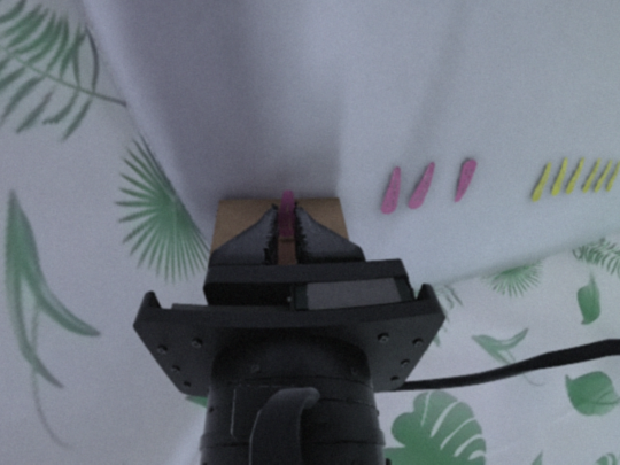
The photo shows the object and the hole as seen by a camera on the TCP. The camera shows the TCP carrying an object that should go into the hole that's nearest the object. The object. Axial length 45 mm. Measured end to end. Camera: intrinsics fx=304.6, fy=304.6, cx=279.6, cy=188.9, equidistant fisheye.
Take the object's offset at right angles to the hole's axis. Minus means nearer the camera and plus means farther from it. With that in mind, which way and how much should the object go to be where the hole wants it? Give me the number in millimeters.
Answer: -2.2 mm
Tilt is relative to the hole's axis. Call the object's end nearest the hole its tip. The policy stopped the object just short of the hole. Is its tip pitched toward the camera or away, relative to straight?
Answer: Its tip is pitched away from the camera.
